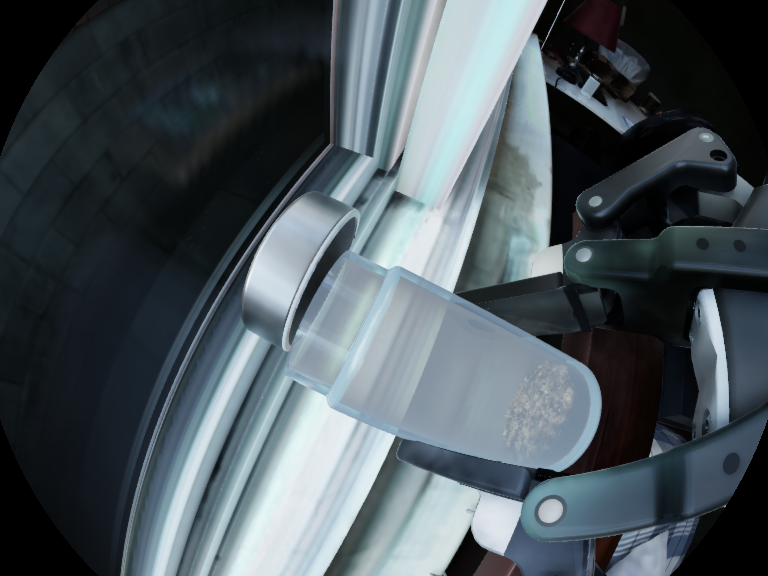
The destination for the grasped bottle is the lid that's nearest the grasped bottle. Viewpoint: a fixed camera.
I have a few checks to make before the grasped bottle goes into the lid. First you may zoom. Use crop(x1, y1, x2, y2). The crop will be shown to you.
crop(200, 126, 650, 576)
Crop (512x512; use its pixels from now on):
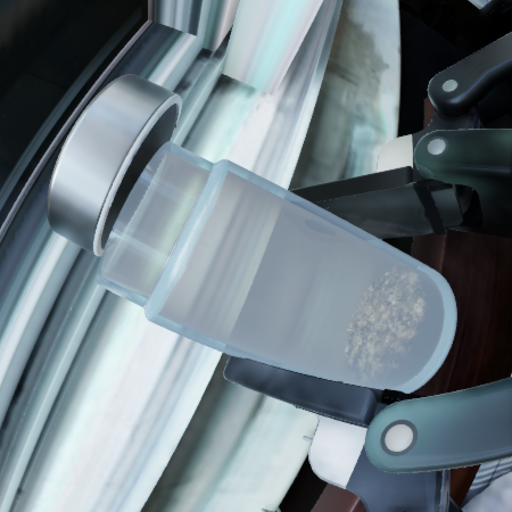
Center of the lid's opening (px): (141, 177)
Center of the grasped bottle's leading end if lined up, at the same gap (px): (151, 182)
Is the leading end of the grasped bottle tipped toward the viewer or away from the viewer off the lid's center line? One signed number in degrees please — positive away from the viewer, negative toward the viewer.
+1
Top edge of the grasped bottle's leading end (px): (170, 143)
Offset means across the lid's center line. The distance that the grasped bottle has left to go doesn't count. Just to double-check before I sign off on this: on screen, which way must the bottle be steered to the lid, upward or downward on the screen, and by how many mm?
Upward, 9 mm
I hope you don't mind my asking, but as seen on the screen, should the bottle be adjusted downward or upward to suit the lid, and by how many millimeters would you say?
Upward, 9 mm
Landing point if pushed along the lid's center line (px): (124, 208)
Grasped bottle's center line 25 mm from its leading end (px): (227, 258)
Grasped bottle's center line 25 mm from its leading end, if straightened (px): (227, 258)
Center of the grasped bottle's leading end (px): (134, 213)
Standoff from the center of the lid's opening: 3 mm
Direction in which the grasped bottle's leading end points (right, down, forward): [-0.90, -0.44, -0.03]
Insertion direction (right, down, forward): [-0.89, -0.45, -0.04]
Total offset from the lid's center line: 9 mm
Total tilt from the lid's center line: 1°
